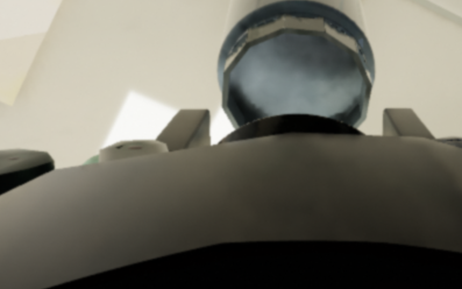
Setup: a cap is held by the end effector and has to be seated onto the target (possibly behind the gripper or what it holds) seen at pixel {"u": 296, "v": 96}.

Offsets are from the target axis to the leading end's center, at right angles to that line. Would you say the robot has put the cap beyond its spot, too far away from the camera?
Yes
